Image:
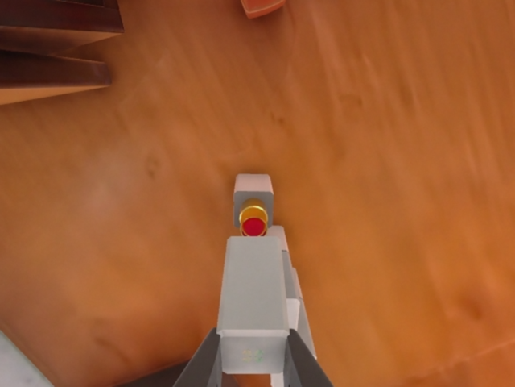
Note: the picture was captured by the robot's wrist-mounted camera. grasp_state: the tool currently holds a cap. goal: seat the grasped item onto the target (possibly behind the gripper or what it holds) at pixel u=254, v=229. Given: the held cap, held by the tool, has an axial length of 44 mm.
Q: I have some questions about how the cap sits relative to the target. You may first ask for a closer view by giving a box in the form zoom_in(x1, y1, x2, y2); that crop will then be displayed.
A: zoom_in(170, 190, 360, 380)
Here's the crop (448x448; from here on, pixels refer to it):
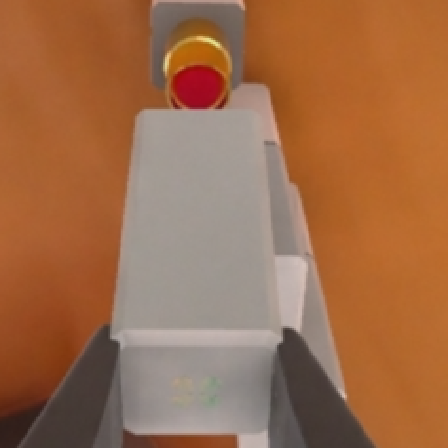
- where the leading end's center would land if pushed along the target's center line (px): (197, 100)
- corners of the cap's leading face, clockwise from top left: (135, 108), (262, 108), (257, 200), (140, 200)
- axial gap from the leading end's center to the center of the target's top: 21.9 mm
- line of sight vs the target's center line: 26 deg
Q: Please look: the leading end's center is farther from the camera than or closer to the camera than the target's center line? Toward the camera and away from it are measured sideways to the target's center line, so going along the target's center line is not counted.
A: farther
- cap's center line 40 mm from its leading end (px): (196, 364)
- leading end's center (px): (198, 156)
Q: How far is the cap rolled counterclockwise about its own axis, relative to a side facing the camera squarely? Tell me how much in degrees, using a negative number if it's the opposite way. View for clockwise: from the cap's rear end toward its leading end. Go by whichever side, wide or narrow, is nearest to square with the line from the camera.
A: 0
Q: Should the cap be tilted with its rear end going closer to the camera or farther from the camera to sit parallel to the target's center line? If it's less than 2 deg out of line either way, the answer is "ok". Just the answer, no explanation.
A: closer
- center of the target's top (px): (198, 92)
